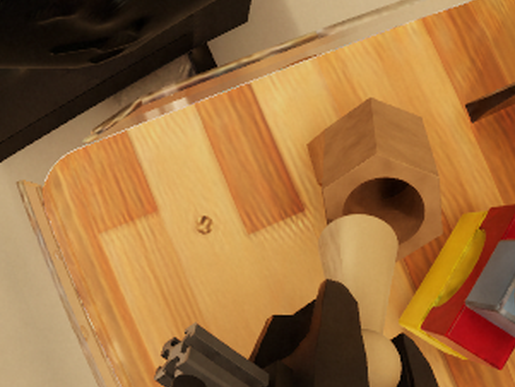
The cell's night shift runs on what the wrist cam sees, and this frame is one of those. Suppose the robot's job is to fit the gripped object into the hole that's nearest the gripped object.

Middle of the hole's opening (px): (383, 213)
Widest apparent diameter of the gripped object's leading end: 80 px
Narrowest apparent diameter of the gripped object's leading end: 62 px
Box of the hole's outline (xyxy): [342, 177, 424, 247]
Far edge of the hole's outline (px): (385, 247)
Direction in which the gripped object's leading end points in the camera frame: [0.06, -0.43, 0.90]
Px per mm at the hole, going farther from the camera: 2.6
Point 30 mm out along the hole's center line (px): (389, 267)
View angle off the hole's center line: 31°
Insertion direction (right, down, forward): [0.06, -0.36, 0.93]
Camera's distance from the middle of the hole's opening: 21.0 cm
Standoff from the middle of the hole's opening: 15.6 mm
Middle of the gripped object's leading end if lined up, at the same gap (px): (386, 240)
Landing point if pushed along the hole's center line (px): (356, 218)
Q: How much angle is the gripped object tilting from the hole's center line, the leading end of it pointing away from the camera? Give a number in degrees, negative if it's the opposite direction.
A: -5
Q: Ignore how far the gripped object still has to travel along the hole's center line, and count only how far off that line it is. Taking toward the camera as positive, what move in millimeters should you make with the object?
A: 1.2 mm
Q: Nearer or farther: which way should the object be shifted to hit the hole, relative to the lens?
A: Nearer
